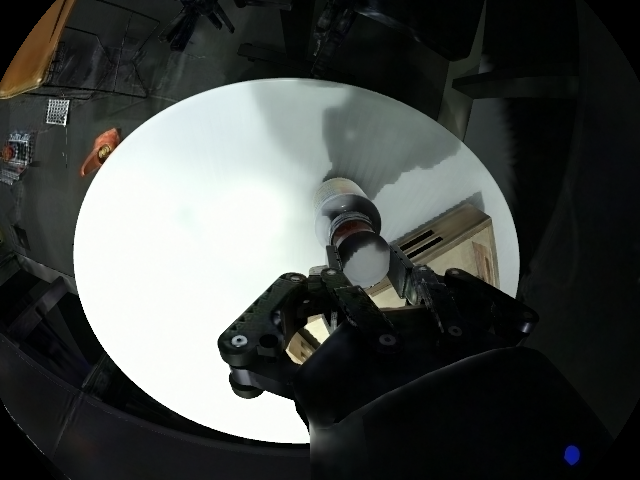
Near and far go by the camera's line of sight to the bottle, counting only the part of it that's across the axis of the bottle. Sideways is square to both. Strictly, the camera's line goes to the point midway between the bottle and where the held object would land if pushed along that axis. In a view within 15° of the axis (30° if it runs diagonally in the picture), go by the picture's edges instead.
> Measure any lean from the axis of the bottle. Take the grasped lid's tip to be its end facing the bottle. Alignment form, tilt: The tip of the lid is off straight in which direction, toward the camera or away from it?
The tip is off straight by 16° away from the camera.
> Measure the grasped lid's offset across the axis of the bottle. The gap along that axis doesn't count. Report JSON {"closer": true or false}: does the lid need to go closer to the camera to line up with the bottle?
{"closer": true}
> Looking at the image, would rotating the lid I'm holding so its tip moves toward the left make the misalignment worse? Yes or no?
Yes
